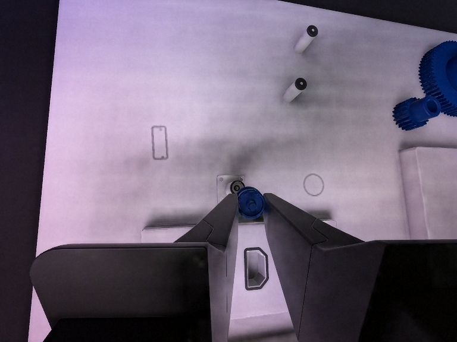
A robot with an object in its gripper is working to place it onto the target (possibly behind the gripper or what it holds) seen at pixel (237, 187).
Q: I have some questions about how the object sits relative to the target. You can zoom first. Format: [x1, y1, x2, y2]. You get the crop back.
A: [220, 150, 320, 250]
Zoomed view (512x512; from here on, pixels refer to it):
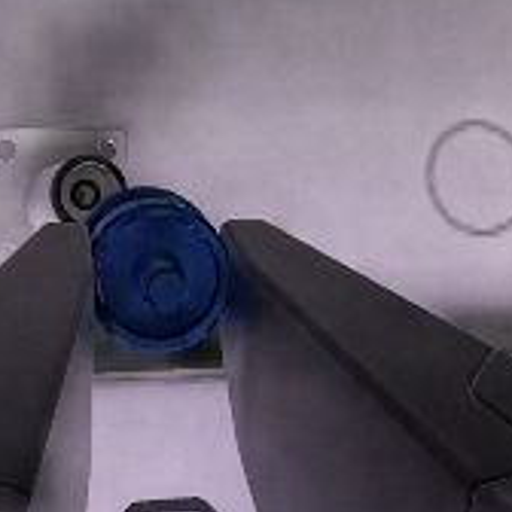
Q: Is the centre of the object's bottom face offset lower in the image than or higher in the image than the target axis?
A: Lower
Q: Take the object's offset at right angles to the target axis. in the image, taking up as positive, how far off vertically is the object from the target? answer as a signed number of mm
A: -7.3 mm
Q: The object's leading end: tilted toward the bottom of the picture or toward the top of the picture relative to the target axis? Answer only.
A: Up
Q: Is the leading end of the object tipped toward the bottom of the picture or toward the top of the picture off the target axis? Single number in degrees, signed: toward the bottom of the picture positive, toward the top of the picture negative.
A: -6
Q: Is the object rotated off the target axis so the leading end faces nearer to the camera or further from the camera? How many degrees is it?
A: Further, 13 degrees
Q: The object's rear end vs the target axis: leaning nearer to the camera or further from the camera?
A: Nearer
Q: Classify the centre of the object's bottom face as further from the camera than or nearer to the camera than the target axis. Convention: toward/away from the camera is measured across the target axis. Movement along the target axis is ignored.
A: Further
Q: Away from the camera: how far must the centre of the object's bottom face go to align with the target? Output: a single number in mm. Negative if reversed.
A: -3.6
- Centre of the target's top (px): x=91, y=193
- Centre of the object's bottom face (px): x=144, y=257
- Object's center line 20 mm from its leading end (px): x=165, y=287
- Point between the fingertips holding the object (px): x=137, y=274
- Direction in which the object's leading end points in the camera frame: [0.00, 0.00, 1.00]
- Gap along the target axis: 3.7 mm
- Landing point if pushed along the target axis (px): x=133, y=257
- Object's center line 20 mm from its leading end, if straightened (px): x=214, y=254
